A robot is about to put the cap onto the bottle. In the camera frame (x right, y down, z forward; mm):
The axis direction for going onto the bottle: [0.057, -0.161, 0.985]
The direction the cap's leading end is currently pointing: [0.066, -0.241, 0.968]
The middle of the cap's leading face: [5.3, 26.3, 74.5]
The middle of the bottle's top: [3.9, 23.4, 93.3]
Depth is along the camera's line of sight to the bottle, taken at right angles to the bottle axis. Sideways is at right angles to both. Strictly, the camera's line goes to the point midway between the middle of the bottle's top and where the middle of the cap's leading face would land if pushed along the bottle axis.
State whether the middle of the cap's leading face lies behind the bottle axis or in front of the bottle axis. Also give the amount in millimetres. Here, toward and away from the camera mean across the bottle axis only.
0.2 mm in front
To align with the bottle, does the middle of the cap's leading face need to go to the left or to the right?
left
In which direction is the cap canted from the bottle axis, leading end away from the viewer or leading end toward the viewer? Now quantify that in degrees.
5° toward
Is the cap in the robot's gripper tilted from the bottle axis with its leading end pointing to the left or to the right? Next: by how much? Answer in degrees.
1° right
